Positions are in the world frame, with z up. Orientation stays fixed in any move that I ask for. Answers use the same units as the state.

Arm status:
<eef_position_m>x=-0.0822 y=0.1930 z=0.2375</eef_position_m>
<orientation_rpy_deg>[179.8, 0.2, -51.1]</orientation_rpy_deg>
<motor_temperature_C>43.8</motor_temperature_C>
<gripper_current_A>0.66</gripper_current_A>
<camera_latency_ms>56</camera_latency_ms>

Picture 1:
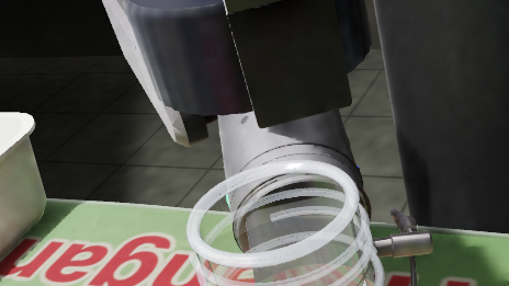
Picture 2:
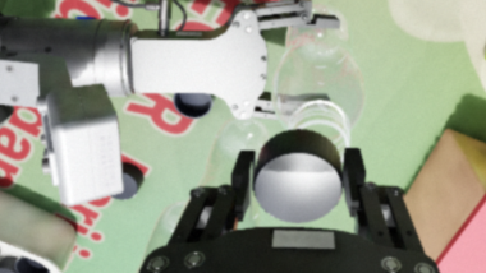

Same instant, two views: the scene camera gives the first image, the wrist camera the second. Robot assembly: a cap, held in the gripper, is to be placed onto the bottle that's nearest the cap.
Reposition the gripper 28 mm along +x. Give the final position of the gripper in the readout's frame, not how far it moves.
x=-0.0542 y=0.1930 z=0.2375
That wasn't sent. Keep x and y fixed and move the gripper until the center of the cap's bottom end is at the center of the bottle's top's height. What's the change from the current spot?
x=0.0000 y=0.0000 z=-0.0239
